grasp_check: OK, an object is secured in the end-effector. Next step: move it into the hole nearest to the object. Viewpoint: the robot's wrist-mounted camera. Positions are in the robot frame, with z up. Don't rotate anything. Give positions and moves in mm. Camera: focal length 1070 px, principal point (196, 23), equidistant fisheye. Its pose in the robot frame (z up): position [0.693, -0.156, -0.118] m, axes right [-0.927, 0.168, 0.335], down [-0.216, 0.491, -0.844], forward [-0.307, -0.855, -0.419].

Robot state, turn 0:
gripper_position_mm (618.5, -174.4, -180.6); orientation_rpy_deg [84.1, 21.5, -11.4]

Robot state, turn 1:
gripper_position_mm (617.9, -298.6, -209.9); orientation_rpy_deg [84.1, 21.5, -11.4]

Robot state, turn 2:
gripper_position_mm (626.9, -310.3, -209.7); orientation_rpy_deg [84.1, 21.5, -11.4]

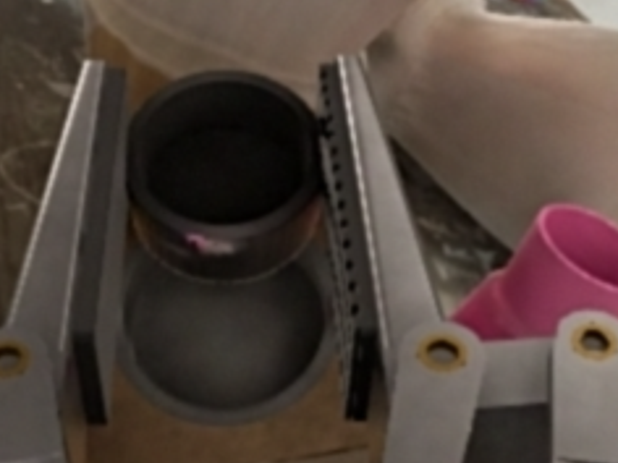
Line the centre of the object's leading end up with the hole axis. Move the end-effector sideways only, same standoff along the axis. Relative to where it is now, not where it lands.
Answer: (0.6, 16.2, -9.4)

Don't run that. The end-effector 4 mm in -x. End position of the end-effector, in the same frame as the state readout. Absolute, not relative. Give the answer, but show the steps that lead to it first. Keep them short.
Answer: Now at (626.9, -310.3, -209.7)
Move by (-4.0, 0.0, 0.0)
x: 626.9 - 4.0 = 622.9
y: -310.3 + 0.0 = -310.3
z: -209.7 + 0.0 = -209.7
Final answer: (622.9, -310.3, -209.7)

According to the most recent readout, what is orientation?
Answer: [84.1, 21.5, -11.4]
